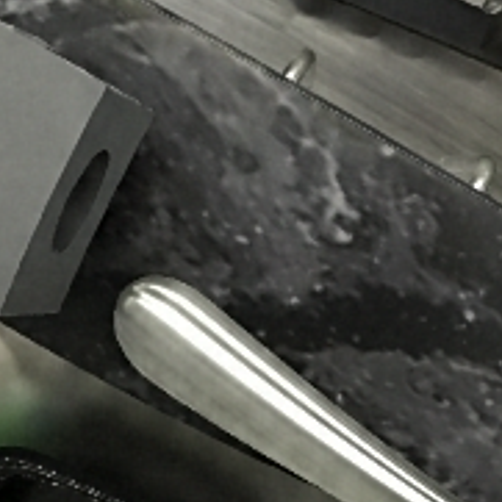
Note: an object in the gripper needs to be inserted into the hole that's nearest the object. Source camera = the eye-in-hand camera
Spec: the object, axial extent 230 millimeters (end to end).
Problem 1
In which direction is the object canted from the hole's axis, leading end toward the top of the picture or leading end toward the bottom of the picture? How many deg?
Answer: 5° up

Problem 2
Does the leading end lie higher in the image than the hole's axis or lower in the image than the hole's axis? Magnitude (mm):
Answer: 10.8 mm lower

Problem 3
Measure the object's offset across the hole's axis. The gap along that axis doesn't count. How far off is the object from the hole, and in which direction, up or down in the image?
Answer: 10.8 mm down

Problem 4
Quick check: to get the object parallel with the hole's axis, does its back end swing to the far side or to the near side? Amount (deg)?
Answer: 0°

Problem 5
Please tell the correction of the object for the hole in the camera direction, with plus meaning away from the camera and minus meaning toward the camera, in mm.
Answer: -11.6 mm

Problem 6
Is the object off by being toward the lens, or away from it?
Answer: Away from the lens, 11.6 mm.
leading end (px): [120, 295]
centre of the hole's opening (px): [80, 202]
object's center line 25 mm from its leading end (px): [214, 367]
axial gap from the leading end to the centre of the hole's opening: 13.0 mm
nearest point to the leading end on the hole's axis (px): [129, 233]
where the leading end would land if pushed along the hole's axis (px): [74, 264]
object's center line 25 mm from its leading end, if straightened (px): [219, 358]
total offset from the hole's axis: 15.9 mm
